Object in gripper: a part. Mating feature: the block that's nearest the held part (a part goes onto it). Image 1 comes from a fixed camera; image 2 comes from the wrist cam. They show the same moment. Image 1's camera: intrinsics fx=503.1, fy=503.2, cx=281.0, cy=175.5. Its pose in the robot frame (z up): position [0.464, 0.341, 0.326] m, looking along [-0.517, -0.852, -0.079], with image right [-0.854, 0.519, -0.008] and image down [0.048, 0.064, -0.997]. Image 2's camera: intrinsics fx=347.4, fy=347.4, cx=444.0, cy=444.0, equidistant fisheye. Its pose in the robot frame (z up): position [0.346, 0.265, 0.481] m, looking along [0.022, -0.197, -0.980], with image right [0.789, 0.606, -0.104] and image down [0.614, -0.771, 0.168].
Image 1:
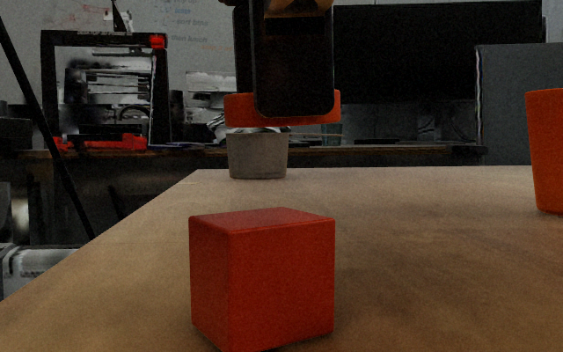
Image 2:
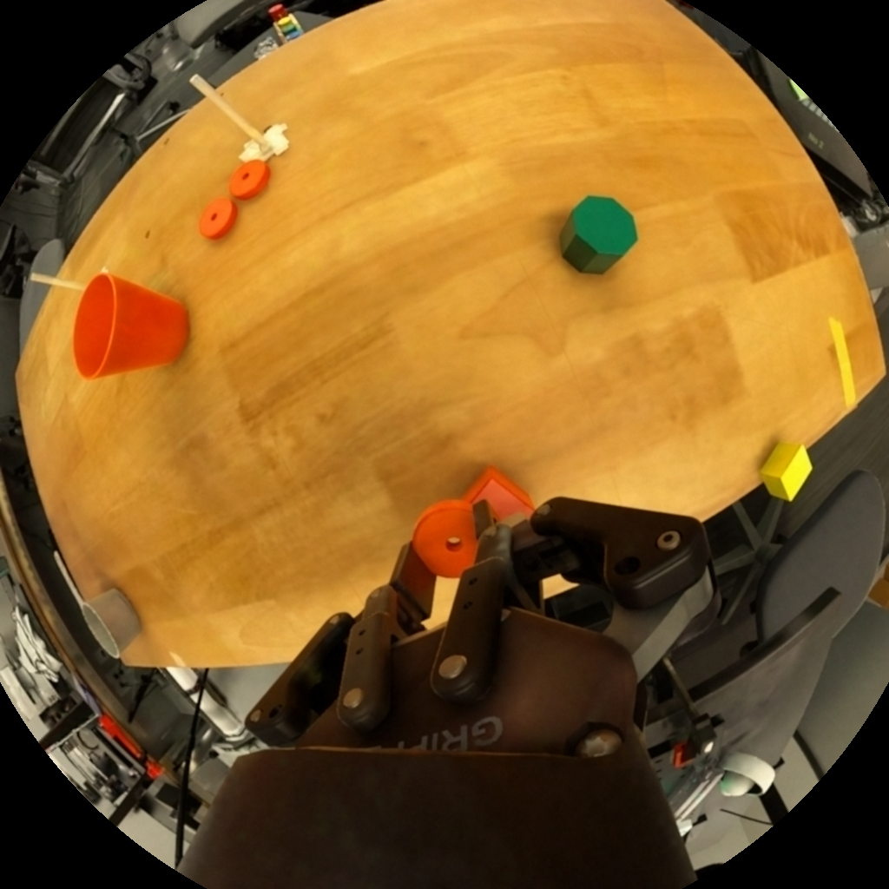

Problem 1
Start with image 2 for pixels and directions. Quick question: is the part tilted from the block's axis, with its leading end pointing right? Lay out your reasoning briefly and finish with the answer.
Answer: Leading end at (453,535)
10 mm back along its center line: (452,545)
If it were straight, that would be at (451,544)
The difference has a component of 1.6 px right
At about 2.22 px/mm, that's 1.6 / 2.22 = 0.7 mm
Its rear end leans asin(0.7 / 10) = 4° that way, so its leading end points left
So: no
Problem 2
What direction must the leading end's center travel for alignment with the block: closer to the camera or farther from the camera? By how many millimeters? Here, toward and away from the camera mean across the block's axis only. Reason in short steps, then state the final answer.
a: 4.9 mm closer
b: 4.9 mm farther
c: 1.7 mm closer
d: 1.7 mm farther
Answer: Image 2: leading end at (453,535), block at (498,514)
Image 1: leading end at (282,124), block at (260,216)
Let g be the gap along the axis, d the offset away from image 2's camera, and s the offset to the right in image 2
s ≈ -22.6 mm
In image 2 it looks 7.7 mm out along the axis: 0.36 g + 0.92 d + 0.15 s = 7.7
In image 1 it looks 29.4 mm out along the axis: 0.99 g + 0.06 d - 0.14 s = 29.4
Solving: g = 26.4 mm, d = 1.7 mm
So: c
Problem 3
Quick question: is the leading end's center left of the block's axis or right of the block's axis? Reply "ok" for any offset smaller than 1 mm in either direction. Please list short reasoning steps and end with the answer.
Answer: Leading end at (453,535), block at (498,514)
Gap along the axis ≈ 26.3 mm
Pushed straight on, it lands at (457,515)
Its miss has a component of 41.4 px left
Scale that way ≈ 1.83 px/mm
Offset = 41.4 / 1.83 = 22.6 mm
So: left
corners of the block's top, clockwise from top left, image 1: (186,214), (283,205), (337,217), (228,230)
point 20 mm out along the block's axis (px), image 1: (259,145)
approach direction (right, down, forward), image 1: [0.01, 1.00, 0.08]
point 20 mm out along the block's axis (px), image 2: (500,528)
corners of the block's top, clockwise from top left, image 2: (491,476), (537,512), (504,548), (458,515)
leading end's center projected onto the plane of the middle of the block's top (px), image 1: (283,205)
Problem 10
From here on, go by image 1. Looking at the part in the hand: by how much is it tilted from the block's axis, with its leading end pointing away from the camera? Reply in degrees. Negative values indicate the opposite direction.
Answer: 3
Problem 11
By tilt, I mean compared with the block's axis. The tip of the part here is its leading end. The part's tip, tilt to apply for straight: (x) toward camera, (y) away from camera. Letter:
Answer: x
